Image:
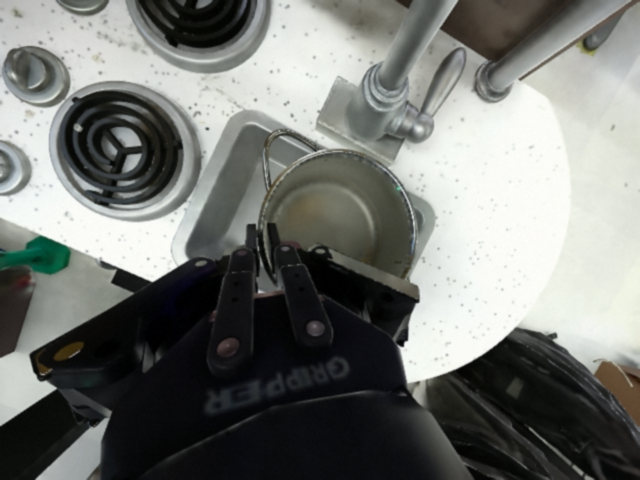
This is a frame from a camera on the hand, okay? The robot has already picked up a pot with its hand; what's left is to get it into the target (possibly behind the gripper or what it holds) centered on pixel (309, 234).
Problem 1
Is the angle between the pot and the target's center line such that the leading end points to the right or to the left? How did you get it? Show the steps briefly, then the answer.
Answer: Leading end at (323, 235)
50 mm back along its center line: (341, 234)
If it were straight, that would be at (329, 238)
The difference has a component of 11.4 px to the right
At about 1.22 px/mm, that's 11.4 / 1.22 = 9.3 mm
Its back end leans asin(9.3 / 50) = 11° that way, so its leading end points to the left
Final answer: Left

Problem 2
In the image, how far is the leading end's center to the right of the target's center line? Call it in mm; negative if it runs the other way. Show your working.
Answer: Leading end at (323, 235), target at (309, 234)
Gap along the axis ≈ 13.4 mm
Pushed straight in, it lands at (322, 235)
Its miss has a component of 12.7 px to the right
Scale that way ≈ 0.9 px/mm
Offset = 12.7 / 0.9 = 14.1 mm
Final answer: 14.1

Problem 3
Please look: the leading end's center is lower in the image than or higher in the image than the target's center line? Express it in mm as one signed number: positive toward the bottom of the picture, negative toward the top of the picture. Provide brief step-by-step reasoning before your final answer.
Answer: Leading end at (323, 235), target at (309, 234)
Gap along the axis ≈ 13.4 mm
Pushed straight in, it lands at (322, 235)
Its miss has a component of 0.4 px toward the bottom of the picture
Scale that way ≈ 0.9 px/mm
Offset = 0.4 / 0.9 = 0.4 mm
Final answer: 0.4

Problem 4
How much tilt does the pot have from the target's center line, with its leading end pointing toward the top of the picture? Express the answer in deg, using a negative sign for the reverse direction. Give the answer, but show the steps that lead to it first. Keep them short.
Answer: Leading end at (323, 235)
50 mm back along its center line: (341, 234)
If it were straight, that would be at (329, 238)
The difference has a component of 4.5 px toward the top of the picture
At about 1.23 px/mm, that's 4.5 / 1.23 = 3.7 mm
Its back end leans asin(3.7 / 50) = 4° that way, so its leading end points toward the bottom of the picture
Final answer: -4

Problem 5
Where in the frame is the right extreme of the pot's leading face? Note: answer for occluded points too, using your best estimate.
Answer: (369, 235)

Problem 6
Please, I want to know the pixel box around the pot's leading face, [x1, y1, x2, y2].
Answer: [272, 185, 368, 285]

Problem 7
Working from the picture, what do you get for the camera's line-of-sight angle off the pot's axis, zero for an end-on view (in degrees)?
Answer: 16°

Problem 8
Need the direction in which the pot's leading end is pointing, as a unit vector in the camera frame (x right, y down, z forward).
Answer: [-0.26, 0.00, 0.96]
